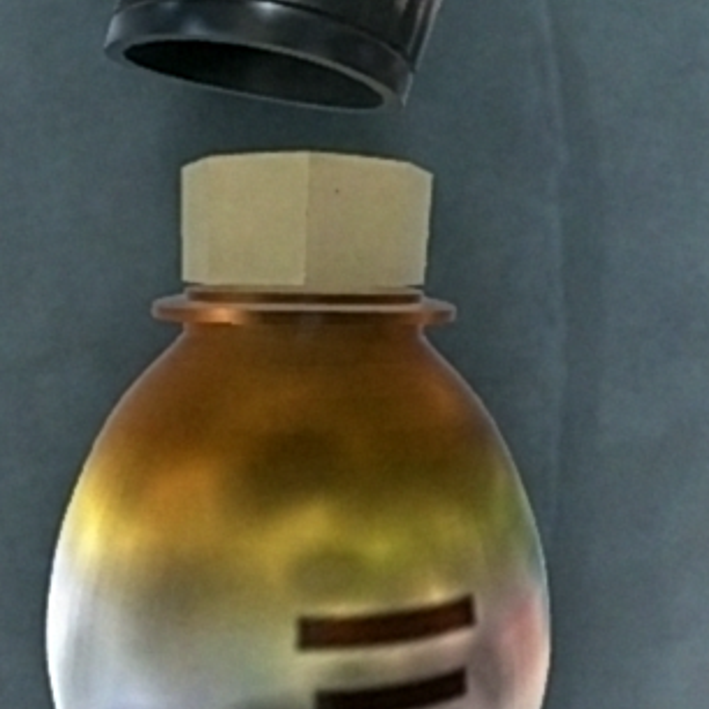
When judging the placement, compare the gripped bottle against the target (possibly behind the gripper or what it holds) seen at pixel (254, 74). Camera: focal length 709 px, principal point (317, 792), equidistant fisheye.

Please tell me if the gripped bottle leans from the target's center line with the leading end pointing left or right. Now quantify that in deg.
left, 13 degrees

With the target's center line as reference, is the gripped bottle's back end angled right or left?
right

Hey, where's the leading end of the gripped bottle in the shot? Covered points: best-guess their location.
(307, 164)

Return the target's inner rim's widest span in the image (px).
266 px

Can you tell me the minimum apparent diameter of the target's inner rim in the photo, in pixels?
48 px

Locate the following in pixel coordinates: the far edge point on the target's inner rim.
(253, 95)

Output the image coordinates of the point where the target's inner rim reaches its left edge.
(123, 56)

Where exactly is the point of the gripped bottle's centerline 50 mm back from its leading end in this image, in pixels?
(299, 573)

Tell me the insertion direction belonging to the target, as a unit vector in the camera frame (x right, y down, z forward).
[0.26, -0.69, -0.68]

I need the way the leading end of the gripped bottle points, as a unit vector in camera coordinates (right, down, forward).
[0.03, -0.71, -0.70]

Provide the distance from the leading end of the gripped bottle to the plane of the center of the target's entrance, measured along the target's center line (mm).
9.1 mm

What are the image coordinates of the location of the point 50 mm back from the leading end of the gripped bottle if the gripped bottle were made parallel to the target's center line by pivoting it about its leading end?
(206, 563)

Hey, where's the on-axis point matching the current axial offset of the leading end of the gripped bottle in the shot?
(232, 149)

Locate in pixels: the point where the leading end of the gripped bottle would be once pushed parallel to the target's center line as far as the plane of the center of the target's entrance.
(331, 89)
